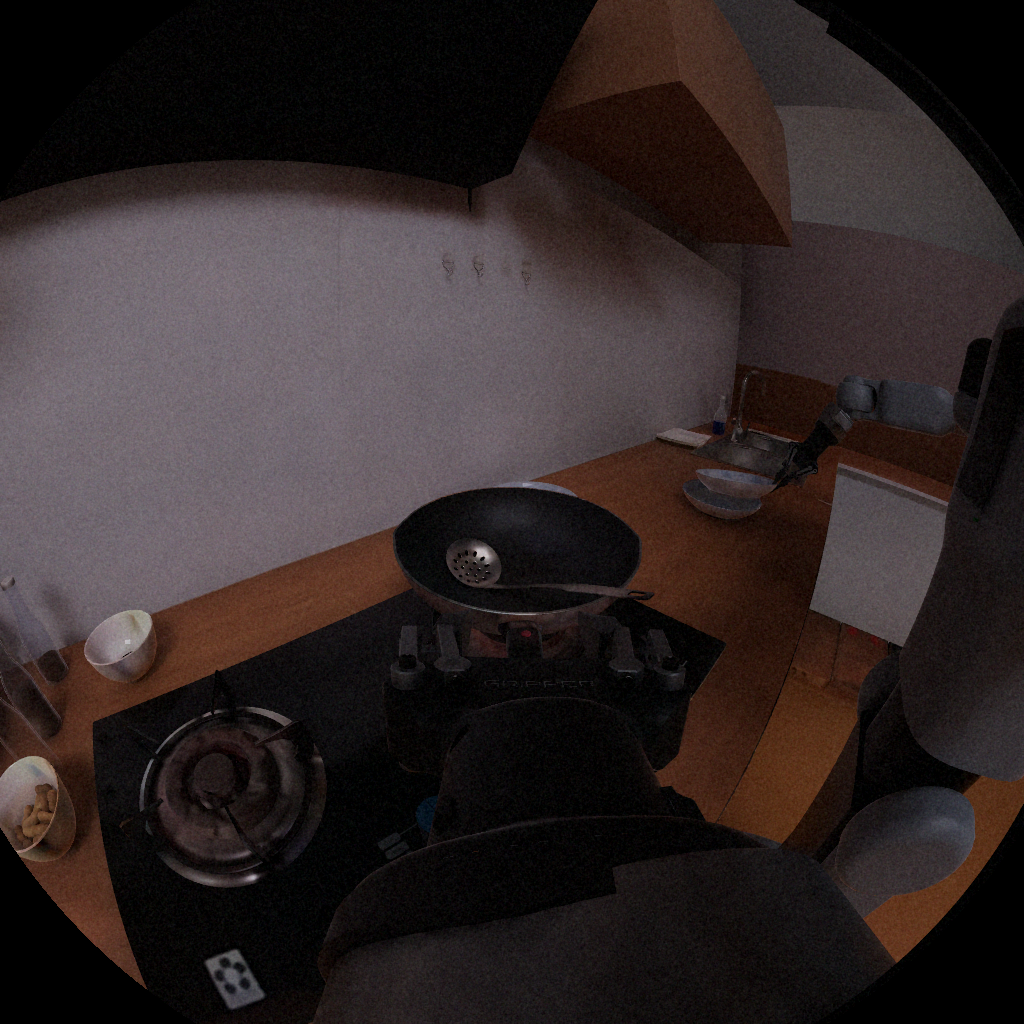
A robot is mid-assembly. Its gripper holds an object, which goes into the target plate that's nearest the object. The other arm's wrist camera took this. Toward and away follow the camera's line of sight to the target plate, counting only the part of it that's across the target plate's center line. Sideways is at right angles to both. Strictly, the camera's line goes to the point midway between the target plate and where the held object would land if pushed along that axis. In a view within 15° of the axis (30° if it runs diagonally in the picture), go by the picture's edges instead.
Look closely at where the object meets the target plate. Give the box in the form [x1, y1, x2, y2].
[630, 420, 810, 600]
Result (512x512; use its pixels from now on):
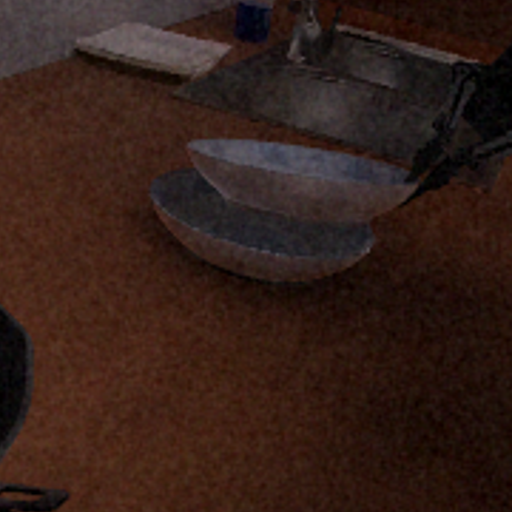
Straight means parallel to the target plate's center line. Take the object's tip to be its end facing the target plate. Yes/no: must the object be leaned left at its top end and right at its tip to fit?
no
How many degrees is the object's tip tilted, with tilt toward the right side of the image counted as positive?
4.7°
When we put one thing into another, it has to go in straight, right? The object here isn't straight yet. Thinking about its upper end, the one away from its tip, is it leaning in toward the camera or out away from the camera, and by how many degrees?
Out away from the camera, 8.7 degrees.
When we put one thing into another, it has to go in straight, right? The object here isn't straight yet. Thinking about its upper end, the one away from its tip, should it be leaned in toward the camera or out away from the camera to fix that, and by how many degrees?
In toward the camera, 8.7 degrees.
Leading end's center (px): (297, 209)
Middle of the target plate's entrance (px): (263, 209)
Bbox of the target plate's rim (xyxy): [152, 168, 371, 257]
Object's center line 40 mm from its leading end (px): (303, 161)
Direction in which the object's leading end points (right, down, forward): [-0.03, 0.97, 0.25]
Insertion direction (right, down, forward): [-0.02, 0.91, 0.41]
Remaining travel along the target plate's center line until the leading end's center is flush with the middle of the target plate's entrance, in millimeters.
Can't tell exactly from this far: about 0 to 32 mm. A closer look would settle it.
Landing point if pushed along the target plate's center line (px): (293, 223)
